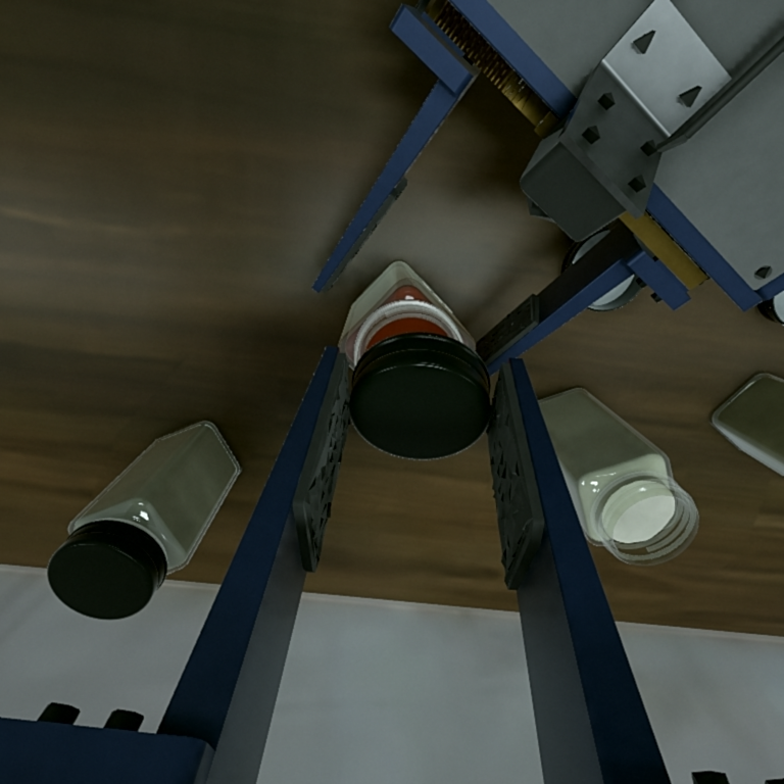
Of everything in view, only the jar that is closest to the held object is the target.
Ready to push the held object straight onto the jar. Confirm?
No. Swing the held object's tail end 11° right and 21° towards the camera, pivoting on its leading end. Shift the held object 1.3 mm left and 2.9 mm towards the camera. Then push it straight on.
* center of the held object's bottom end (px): (420, 387)
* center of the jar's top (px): (410, 365)
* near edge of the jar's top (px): (398, 312)
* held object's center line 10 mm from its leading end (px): (419, 410)
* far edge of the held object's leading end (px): (435, 431)
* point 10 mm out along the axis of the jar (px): (412, 374)
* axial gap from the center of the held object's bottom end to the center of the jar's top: 14.3 mm
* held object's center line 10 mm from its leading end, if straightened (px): (423, 399)
